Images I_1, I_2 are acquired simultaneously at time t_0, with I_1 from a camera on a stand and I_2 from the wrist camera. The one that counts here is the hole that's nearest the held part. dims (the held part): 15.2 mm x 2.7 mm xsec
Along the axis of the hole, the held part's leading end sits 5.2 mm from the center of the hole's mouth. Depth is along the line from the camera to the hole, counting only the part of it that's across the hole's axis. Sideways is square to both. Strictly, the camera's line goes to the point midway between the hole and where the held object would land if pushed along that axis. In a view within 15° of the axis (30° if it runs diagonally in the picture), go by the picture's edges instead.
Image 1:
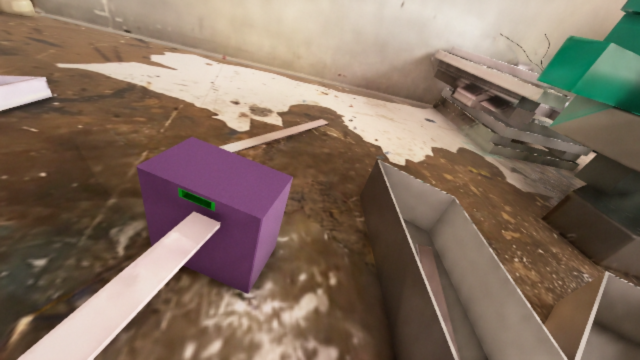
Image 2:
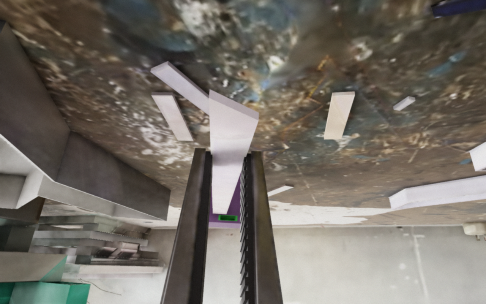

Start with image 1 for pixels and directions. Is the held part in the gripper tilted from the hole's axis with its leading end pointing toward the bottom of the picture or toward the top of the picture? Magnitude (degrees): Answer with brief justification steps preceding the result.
Leading end at [207, 218]
50 mm back along its center line: [114, 305]
If it were straight, that would be at [116, 308]
The difference has a component of 3.8 px toward the top of the picture
At about 2.97 px/mm, that's 3.8 / 2.97 = 1.3 mm
Its tail end leans asin(1.3 / 50) = 1° that way, so its leading end points toward the bottom of the picture
So: Down, 1°
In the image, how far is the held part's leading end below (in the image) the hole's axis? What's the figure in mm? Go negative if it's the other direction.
10.8
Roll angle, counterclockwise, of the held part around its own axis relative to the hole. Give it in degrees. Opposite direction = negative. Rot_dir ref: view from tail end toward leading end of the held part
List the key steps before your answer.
Across its leading end, its midline runs from [193, 213] to [220, 224]
Matched to the hole, that would run from [193, 213] to [220, 224]
So it's rolled about 0°
So: 0
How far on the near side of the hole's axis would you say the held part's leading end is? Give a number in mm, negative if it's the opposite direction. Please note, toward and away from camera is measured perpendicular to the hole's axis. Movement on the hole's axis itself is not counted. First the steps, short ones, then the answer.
Leading end at [207, 218], hole at [196, 199]
Gap along the axis ≈ 5.2 mm
Pushed straight in, it lands at [213, 212]
Its miss has a component of 1.4 px to the near side
Scale that way ≈ 1.19 px/mm
Offset = 1.4 / 1.19 = 1.2 mm
So: 1.2
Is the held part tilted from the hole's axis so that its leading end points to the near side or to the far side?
Far side
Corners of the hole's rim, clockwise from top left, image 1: [181, 190], [211, 202], [211, 209], [182, 196]
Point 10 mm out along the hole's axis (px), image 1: [182, 211]
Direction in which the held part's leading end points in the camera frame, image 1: [0.25, -0.46, 0.85]
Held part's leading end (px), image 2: [219, 212]
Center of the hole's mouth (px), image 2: [227, 217]
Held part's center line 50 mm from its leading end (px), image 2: [220, 205]
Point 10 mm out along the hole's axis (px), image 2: [228, 216]
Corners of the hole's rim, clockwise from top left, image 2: [220, 215], [235, 216], [235, 220], [220, 219]
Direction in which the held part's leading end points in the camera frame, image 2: [-0.10, 0.33, 0.94]
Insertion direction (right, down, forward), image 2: [-0.10, 0.38, 0.92]
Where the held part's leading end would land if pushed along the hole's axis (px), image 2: [219, 213]
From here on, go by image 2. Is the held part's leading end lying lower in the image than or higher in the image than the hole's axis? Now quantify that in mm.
Higher, 5.0 mm
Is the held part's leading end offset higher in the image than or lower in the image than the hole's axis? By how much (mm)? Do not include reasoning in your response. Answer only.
Higher, 5.0 mm
